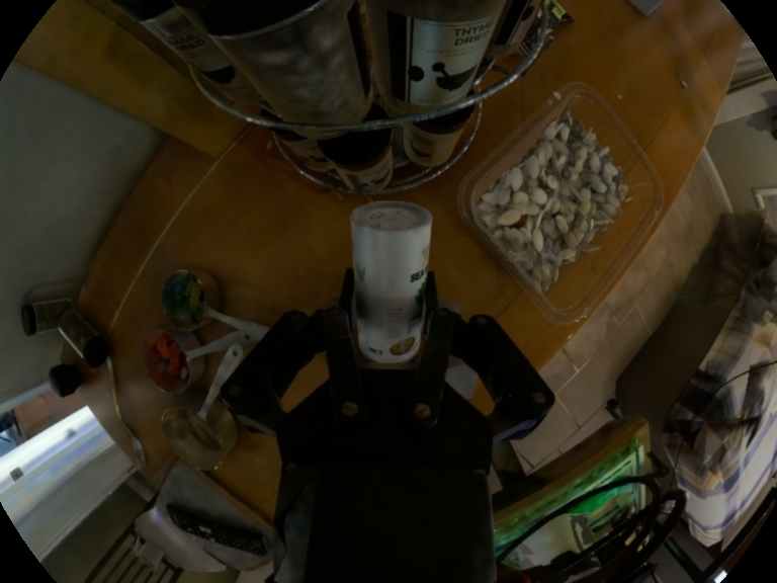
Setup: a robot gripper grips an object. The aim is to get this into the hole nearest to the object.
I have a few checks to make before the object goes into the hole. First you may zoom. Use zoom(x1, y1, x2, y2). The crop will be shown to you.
zoom(250, 160, 550, 460)
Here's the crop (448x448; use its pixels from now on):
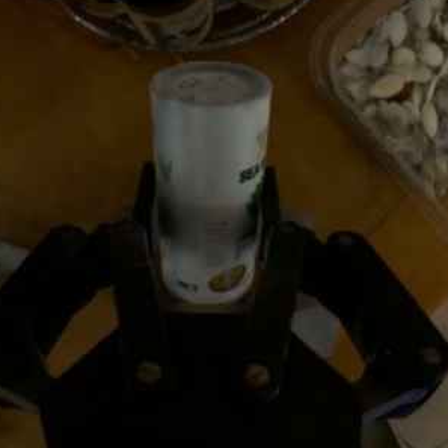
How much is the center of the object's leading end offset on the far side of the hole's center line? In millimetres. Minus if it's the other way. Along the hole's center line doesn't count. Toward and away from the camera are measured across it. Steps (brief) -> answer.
Leading end at (208, 273), hole at (209, 268)
Gap along the axis ≈ 1.6 mm
Pushed straight in, it lands at (208, 276)
Its miss has a component of 7.5 px nearer to the camera
Scale that way ≈ 1.45 px/mm
Offset = 7.5 / 1.45 = 5.2 mm
Final answer: -5.2
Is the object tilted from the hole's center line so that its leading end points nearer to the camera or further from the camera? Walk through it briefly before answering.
If it were straight, the object would be seen about 48° from end-on
It's seen about 44° from end-on
Its rear end leans 48 - 44 = 4° nearer to the camera, so its leading end points further from the camera
Final answer: Further
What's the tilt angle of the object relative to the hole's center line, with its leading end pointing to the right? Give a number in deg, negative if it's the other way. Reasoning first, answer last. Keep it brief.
Leading end at (208, 273)
50 mm back along its center line: (209, 181)
If it were straight, that would be at (209, 176)
The difference has a component of 0.2 px to the right
At about 2.6 px/mm, that's 0.2 / 2.6 = 0.1 mm
Its rear end leans asin(0.1 / 50) = 0° that way
Final answer: 0
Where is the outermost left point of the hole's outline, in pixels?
(160, 267)
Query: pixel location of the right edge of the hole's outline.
(258, 269)
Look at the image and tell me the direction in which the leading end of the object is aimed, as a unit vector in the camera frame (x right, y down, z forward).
[-0.01, 0.81, 0.59]
